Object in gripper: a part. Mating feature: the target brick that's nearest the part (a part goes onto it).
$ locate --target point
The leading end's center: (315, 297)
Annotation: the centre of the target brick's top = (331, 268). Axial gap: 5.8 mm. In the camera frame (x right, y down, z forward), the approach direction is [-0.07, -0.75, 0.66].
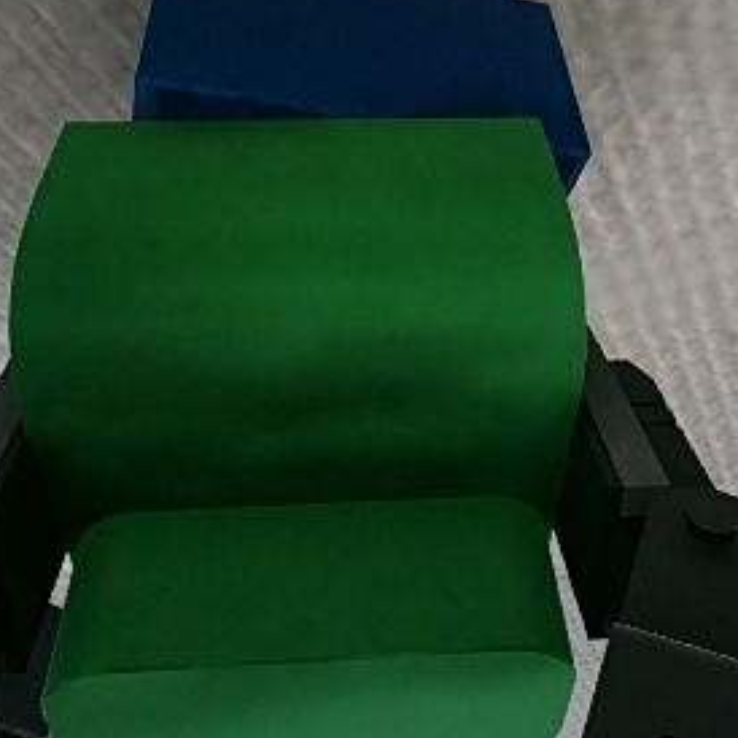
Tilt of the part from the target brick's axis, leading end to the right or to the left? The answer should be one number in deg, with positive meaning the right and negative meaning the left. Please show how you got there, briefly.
Leading end at (315, 297)
50 mm back along its center line: (311, 591)
If it were straight, that would be at (313, 624)
The difference has a component of 0.6 px to the left
At about 8.76 px/mm, that's 0.6 / 8.76 = 0.1 mm
Its rear end leans asin(0.1 / 50) = 0° that way
Final answer: 0
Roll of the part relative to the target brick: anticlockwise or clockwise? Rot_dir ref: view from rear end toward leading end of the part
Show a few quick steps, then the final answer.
Across its leading end, its midline runs from (106, 303) to (517, 292)
Matched to the target brick, that would run from (103, 267) to (508, 325)
So it's rolled about 13° anticlockwise
Final answer: anticlockwise
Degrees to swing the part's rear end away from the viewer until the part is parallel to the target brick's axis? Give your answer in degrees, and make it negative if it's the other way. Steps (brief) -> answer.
If it were straight, the part would be seen about 50° from end-on
It's seen about 41° from end-on
Its rear end leans 50 - 41 = 9° toward the viewer, so its leading end points away from the viewer
Final answer: 9
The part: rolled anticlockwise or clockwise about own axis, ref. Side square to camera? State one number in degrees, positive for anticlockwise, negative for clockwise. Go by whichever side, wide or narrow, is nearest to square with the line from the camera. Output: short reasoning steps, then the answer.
Across its leading end, its midline runs from (106, 303) to (517, 292)
Square to the camera, that would run from (104, 296) to (516, 299)
So it's rolled about 3° anticlockwise
Final answer: 3
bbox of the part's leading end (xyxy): [63, 116, 540, 440]
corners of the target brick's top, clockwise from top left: (136, 74), (593, 151), (461, 396), (117, 363)
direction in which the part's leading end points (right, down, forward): [-0.08, -0.63, 0.77]
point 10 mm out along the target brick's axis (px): (331, 318)
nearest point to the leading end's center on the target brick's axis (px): (331, 296)
